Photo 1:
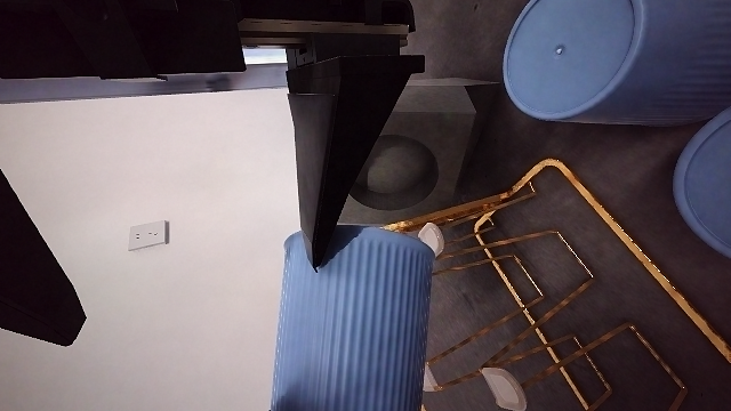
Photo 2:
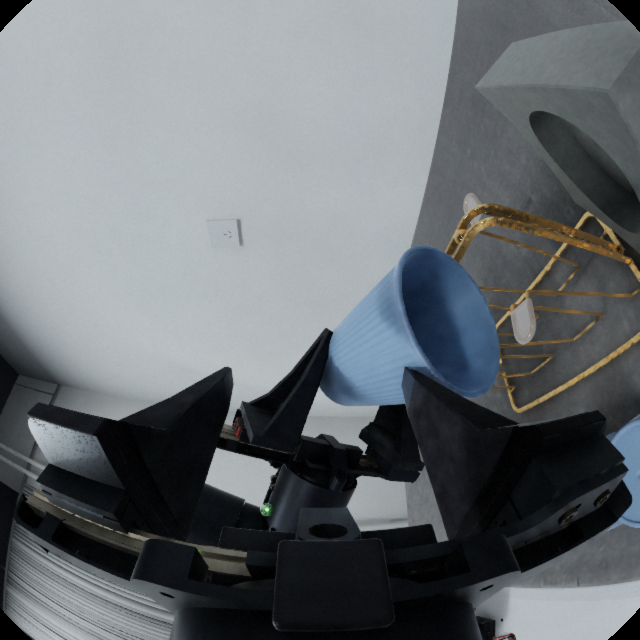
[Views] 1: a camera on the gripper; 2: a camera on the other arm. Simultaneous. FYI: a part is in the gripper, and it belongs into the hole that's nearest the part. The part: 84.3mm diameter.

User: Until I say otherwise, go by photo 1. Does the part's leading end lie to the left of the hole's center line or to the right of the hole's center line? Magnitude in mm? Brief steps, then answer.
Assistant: Leading end at [359, 255], hole at [389, 177]
Gap along the axis ≈ 109.8 mm
Pushed straight in, it lands at [368, 146]
Its miss has a component of 21.9 px left
Scale that way ≈ 1.13 px/mm
Offset = 21.9 / 1.13 = 19.4 mm
Answer: Left, 19.4 mm
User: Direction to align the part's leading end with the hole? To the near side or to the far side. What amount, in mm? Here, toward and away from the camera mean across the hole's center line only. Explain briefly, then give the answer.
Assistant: Photo 1: leading end at [359, 255], hole at [389, 177]
Photo 2: leading end at [458, 315], hole at [587, 171]
Let g be the gap along the axis, d the offset away from photo 1's camera, and s the offset to the right in photo 1
s ≈ -19.4 mm
In photo 1 it looks 43.8 mm out along the axis: 0.64 g + 0.77 d + 0.04 s = 43.8
In photo 2 it looks 92.8 mm out along the axis: 0.95 g + 0.24 d + 0.19 s = 92.8
Solving: g = 110.0 mm, d = -33.6 mm
Answer: Far side, 33.6 mm
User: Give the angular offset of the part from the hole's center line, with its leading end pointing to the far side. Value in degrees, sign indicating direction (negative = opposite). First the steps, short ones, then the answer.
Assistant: If it were straight, the part would be seen about 56° from end-on
It's seen about 72° from end-on
Its tail end leans 72 - 56 = 16° to the far side, so its leading end points to the near side
Answer: -16
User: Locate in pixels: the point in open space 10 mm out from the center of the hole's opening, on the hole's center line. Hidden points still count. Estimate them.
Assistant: [389, 184]
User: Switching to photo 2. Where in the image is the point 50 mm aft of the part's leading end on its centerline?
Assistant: [395, 347]
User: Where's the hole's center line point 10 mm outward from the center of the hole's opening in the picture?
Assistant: [577, 183]
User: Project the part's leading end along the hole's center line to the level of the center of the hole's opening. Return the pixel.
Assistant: [608, 162]
